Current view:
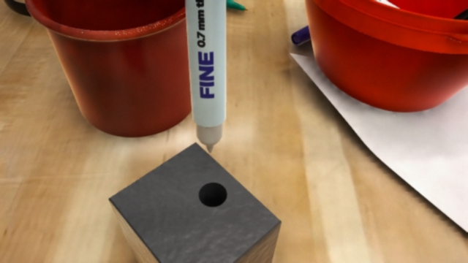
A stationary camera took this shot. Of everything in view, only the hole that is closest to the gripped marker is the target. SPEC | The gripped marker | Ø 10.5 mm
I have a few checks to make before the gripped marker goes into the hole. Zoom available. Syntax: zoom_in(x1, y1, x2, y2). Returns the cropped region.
zoom_in(100, 30, 310, 240)
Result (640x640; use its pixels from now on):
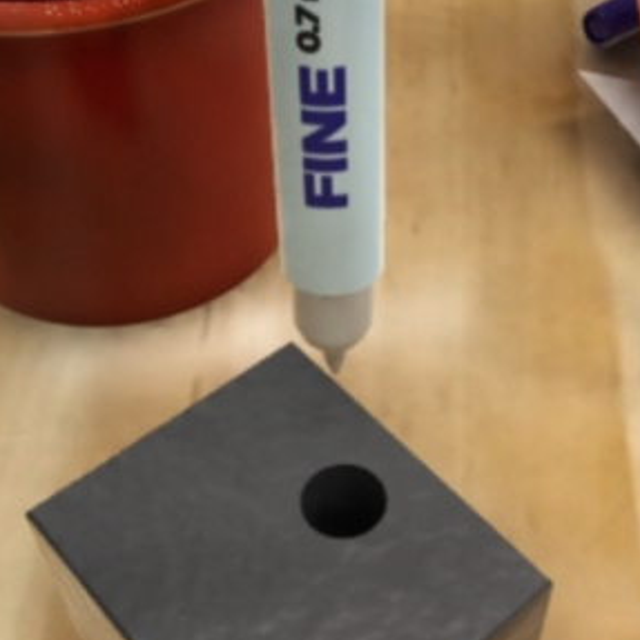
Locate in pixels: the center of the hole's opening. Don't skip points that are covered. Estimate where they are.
(343, 500)
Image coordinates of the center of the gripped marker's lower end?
(335, 372)
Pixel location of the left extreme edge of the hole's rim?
(300, 502)
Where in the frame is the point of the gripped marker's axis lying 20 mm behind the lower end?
(331, 222)
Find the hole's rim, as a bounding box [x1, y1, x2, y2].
[300, 464, 386, 538]
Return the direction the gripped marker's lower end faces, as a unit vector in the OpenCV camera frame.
[-0.02, 0.78, 0.62]
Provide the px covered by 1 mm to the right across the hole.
7.8
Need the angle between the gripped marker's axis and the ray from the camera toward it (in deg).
48
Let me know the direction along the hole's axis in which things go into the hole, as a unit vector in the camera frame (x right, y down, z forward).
[-0.02, 0.66, 0.75]
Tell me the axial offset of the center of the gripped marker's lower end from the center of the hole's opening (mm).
27.1
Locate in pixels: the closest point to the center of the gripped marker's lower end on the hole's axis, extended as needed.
(338, 370)
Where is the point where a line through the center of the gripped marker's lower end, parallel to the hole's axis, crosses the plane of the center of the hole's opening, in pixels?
(341, 502)
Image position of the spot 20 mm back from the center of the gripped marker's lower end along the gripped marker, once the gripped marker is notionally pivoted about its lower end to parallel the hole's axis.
(330, 245)
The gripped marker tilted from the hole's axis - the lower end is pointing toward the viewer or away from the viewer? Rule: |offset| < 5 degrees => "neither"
toward
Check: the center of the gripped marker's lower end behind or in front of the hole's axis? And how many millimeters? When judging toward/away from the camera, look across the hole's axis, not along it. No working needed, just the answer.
0.2 mm in front
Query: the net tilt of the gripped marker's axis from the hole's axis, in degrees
10
